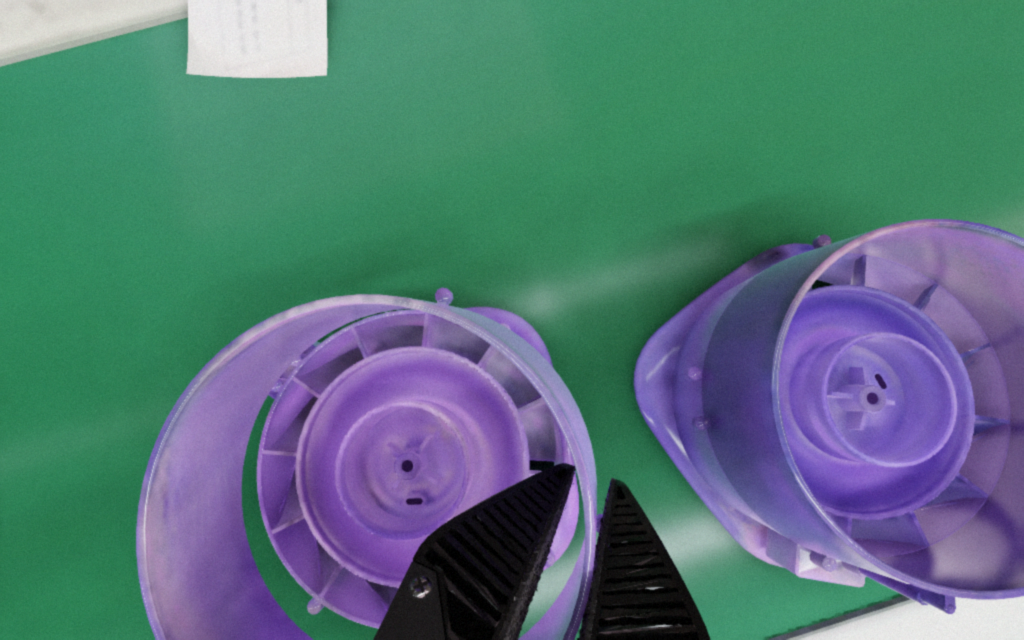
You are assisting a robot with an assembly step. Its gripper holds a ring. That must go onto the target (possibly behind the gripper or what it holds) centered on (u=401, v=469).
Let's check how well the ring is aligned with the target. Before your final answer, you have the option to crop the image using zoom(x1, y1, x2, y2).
zoom(100, 40, 700, 640)
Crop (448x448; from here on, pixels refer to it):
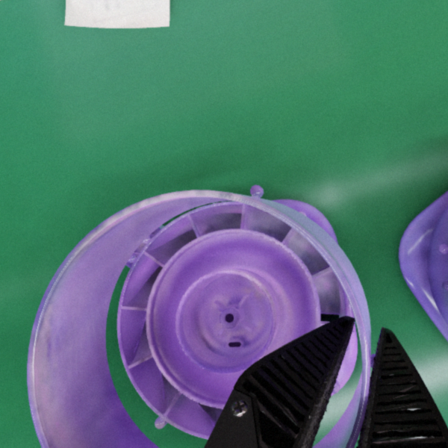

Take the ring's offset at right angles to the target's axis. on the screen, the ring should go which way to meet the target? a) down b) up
b

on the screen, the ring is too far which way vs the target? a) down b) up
a

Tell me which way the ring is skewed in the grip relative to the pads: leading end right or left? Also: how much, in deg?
left, 9°

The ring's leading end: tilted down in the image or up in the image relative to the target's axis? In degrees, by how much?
up, 3°

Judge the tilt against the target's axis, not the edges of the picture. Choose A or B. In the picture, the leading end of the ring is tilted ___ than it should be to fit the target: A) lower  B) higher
B
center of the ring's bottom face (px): [232, 331]
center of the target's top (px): [225, 320]
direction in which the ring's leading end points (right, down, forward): [0.07, 0.10, 0.99]
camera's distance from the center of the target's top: 19.9 cm

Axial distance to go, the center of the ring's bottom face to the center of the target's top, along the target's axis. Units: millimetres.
Hard to tell when looking along the axis: probably 0 to 16 mm. A look from the side would help.
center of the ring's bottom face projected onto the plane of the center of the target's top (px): [237, 327]
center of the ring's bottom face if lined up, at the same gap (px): [219, 324]
